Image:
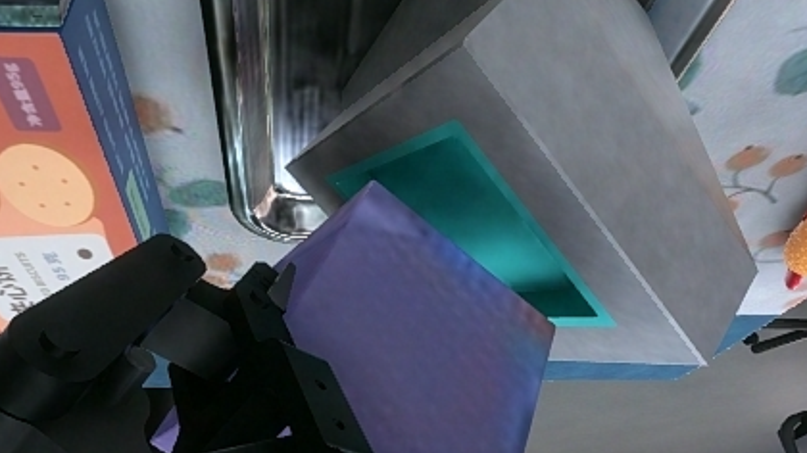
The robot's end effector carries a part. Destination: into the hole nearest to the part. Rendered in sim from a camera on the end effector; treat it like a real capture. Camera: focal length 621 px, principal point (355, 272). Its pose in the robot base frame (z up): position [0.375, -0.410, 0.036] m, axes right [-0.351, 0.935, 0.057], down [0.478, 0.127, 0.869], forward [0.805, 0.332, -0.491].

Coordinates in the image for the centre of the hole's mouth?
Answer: (453, 243)

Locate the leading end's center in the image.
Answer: (397, 296)

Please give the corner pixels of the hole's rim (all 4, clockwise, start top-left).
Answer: (336, 184), (448, 124), (599, 316), (457, 323)

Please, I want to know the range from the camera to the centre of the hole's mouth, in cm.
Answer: 20.7 cm

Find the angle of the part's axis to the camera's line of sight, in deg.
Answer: 53

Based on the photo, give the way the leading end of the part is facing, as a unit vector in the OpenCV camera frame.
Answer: [0.38, -0.69, 0.61]

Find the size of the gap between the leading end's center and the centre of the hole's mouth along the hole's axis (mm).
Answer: 25.7

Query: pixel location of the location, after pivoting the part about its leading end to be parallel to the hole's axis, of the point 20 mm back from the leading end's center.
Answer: (358, 342)

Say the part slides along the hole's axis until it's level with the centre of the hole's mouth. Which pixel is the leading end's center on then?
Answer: (442, 242)

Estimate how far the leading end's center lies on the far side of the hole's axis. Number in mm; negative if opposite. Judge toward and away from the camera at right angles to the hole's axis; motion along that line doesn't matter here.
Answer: 4.5

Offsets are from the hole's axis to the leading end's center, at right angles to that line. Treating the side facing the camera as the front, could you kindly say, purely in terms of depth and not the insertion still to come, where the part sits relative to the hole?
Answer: Behind it

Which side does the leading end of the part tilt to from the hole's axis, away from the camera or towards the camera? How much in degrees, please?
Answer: 14° away

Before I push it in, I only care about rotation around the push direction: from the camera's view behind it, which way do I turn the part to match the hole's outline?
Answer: Clockwise

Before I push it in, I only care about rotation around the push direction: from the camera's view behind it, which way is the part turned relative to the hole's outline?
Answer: Counterclockwise

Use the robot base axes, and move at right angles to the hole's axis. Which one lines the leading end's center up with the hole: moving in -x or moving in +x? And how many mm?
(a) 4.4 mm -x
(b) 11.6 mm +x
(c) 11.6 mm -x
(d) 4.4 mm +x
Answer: a

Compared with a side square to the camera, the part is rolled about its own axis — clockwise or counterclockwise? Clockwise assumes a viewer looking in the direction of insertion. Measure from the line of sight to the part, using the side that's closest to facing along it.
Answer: clockwise

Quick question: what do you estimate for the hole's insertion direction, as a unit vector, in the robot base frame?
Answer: [-0.23, 0.62, -0.75]

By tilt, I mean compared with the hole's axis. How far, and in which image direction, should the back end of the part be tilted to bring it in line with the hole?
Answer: 11° to the left

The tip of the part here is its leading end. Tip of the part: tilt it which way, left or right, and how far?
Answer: 11° to the right

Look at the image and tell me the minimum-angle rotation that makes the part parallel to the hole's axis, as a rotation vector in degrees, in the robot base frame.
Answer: [11, 13, 7]

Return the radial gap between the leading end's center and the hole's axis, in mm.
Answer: 5.4
